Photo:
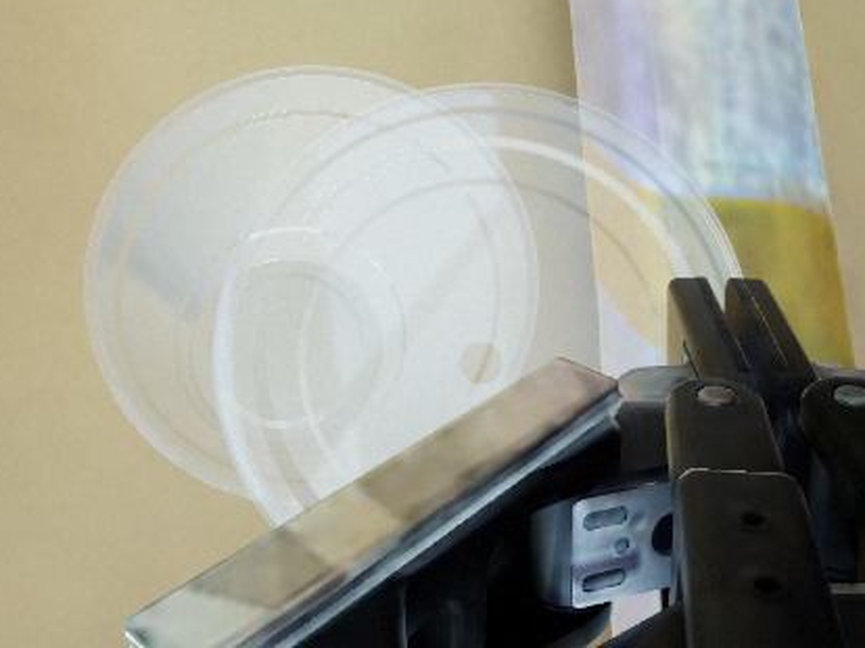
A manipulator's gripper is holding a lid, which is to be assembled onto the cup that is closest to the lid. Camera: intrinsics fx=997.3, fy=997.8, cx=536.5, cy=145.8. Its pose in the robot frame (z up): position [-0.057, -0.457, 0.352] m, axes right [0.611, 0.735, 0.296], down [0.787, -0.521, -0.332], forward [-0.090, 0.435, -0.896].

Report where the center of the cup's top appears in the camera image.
x=326, y=269
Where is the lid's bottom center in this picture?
x=483, y=352
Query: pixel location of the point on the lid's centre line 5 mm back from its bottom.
x=482, y=358
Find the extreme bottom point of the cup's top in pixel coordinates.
x=308, y=507
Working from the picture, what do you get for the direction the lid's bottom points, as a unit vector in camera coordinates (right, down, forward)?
[0.00, -0.02, 1.00]
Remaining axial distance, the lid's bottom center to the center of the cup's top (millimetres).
Hard to tell from nearly end-on: roughly 22 to 44 mm. A look from the side would help.
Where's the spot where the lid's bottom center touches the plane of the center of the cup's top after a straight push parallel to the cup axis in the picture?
x=448, y=373
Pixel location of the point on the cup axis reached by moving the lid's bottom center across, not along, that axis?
x=344, y=232
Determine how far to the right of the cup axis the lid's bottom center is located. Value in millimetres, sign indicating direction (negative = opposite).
25.8
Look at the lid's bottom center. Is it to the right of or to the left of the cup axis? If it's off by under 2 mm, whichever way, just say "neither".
Right
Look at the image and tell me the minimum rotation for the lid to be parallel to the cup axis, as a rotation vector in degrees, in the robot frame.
[-27, -6, 0]
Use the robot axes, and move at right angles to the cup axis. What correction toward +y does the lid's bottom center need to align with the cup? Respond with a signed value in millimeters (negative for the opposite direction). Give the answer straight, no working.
-7.1
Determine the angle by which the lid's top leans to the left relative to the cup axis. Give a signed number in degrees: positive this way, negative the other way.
16
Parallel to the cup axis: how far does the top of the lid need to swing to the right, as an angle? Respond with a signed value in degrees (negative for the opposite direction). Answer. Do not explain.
16
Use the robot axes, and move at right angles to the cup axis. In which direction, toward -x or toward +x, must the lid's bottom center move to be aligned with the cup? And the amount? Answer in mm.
-x, 31.8 mm
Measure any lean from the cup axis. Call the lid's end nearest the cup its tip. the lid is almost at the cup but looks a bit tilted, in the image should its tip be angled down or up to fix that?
its tip should be angled down.
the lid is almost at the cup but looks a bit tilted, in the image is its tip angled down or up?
its tip is angled up.
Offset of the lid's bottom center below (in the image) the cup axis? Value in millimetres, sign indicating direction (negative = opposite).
19.9
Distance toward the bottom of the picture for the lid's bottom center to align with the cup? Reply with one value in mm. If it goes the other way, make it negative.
-19.9
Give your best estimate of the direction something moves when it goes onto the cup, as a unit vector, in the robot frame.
[0.00, 0.00, -1.00]
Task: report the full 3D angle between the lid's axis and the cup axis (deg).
27 degrees
